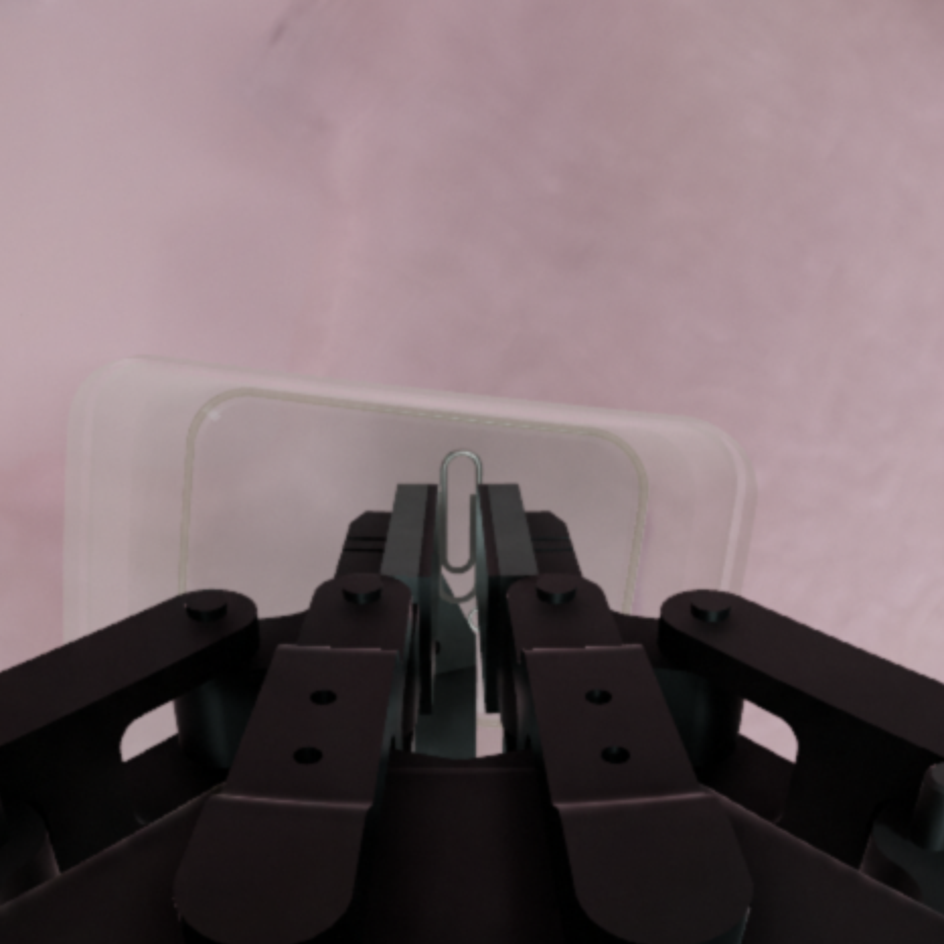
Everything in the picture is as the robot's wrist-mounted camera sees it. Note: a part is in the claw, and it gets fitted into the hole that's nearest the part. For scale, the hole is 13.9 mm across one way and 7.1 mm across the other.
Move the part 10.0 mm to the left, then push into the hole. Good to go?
No. Swing the part's tail end 7 degrees further from the camera, pivoting on its leading end. Turn it 8 degrees clockwise, as seen from its tail end. Then make that move, and guide it straight in.
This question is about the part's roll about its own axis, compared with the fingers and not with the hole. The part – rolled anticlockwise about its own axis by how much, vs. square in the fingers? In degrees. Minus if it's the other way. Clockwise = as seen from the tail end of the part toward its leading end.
7
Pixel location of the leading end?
(458, 603)
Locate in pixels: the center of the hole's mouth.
(401, 647)
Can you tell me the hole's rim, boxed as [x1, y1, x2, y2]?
[361, 638, 440, 655]
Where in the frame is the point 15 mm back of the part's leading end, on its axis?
(458, 524)
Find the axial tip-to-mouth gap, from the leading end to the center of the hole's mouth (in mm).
8.4
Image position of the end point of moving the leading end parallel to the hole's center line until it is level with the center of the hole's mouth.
(457, 647)
